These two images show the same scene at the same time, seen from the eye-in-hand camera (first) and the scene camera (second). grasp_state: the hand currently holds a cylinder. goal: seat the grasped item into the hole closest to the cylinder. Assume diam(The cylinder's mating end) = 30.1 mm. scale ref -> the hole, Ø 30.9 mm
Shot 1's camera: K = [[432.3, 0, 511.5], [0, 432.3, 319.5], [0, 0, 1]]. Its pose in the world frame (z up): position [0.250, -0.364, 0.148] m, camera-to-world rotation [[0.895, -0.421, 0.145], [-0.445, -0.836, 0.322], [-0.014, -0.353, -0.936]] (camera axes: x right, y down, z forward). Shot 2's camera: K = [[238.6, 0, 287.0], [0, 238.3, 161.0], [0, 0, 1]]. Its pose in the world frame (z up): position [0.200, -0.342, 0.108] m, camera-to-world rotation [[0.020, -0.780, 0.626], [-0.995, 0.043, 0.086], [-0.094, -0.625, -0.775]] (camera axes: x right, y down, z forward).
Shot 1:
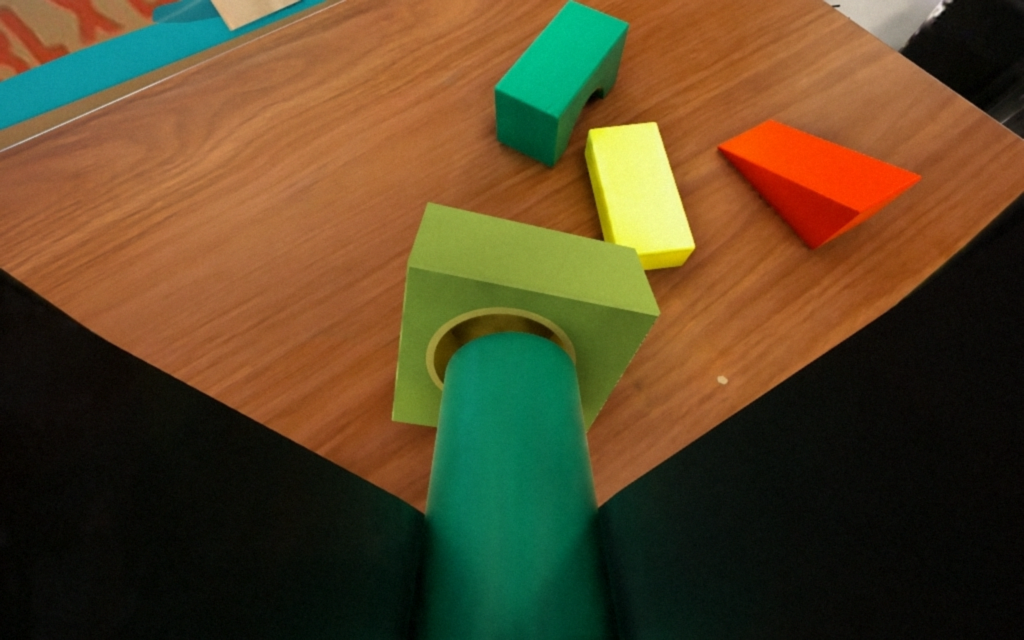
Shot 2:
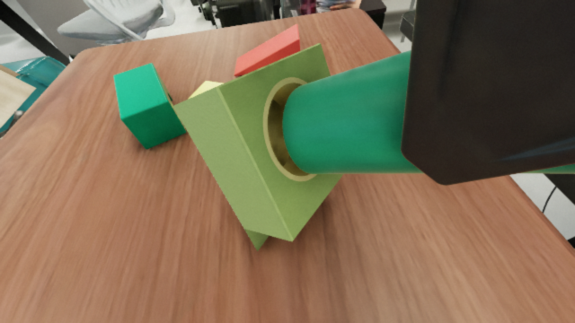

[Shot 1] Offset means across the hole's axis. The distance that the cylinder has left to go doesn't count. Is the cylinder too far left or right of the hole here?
right
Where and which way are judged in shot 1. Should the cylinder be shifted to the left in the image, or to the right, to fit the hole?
It should be shifted to the left.
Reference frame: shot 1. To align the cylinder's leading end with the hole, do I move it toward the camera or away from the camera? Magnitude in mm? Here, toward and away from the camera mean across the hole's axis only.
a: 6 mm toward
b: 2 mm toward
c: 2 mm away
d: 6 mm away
b
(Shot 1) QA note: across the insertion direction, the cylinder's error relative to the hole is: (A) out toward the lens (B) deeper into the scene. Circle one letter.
B
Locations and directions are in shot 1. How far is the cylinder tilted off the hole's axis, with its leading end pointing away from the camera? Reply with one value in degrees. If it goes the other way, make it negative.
-0.6
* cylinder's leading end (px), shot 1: (510, 377)
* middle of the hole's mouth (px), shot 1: (500, 365)
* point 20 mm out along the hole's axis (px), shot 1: (498, 441)
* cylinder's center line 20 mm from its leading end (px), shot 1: (511, 455)
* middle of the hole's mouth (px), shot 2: (301, 130)
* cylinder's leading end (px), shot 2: (311, 130)
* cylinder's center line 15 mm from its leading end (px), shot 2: (351, 124)
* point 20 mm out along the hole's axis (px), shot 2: (357, 121)
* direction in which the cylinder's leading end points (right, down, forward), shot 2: [-0.74, 0.02, 0.67]
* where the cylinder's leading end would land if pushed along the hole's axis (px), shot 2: (307, 130)
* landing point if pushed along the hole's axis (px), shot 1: (510, 371)
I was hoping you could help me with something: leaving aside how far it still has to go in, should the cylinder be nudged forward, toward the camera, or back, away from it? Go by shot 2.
forward
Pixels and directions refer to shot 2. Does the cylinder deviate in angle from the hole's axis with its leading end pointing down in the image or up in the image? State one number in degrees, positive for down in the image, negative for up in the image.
-0.2
